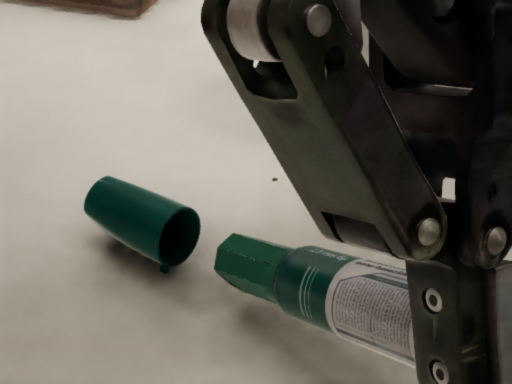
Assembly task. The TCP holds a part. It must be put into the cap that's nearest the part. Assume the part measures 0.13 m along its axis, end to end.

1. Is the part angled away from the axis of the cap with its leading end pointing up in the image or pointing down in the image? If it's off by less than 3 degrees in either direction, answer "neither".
Down
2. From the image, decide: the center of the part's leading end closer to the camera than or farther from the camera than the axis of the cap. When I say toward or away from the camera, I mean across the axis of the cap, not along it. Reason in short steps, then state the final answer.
Leading end at (236, 259), cap at (178, 237)
Gap along the axis ≈ 20.1 mm
Pushed straight in, it lands at (185, 234)
Its miss has a component of 4.5 px farther from the camera
Scale that way ≈ 2.12 px/mm
Offset = 4.5 / 2.12 = 2.1 mm
Answer: Farther
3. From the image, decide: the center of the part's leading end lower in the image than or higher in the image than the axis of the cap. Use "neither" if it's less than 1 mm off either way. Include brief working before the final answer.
Leading end at (236, 259), cap at (178, 237)
Gap along the axis ≈ 20.1 mm
Pushed straight in, it lands at (185, 234)
Its miss has a component of 4.9 px up in the image
Scale that way ≈ 3.49 px/mm
Offset = 4.9 / 3.49 = 1.4 mm
Answer: Higher
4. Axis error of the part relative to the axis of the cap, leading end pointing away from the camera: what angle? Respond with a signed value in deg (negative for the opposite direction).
18
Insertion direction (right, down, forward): [-0.75, -0.32, 0.58]
